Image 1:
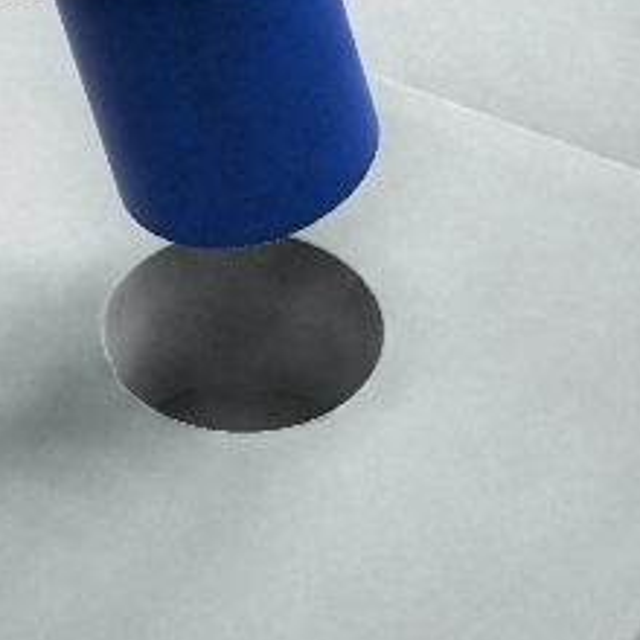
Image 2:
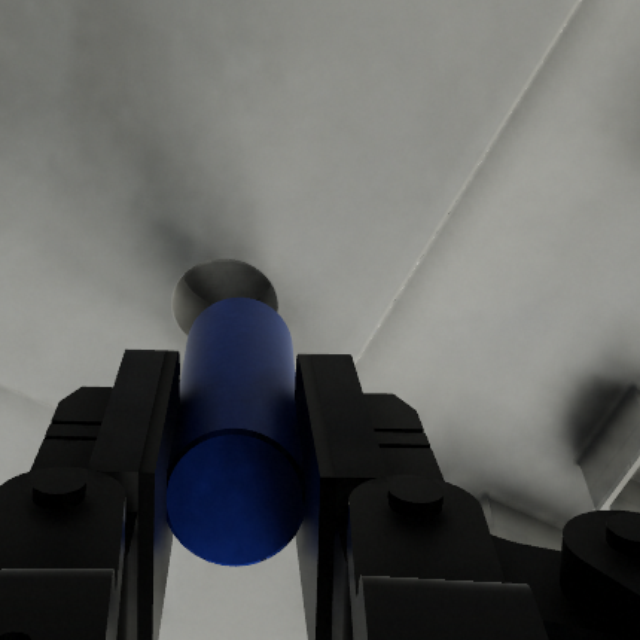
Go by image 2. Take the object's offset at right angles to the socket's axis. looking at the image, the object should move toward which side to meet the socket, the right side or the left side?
the left side
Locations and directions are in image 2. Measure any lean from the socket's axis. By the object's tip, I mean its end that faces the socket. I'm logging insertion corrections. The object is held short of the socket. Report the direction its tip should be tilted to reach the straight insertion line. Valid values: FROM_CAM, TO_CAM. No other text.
TO_CAM
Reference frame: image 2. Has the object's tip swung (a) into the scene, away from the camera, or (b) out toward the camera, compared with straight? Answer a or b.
a
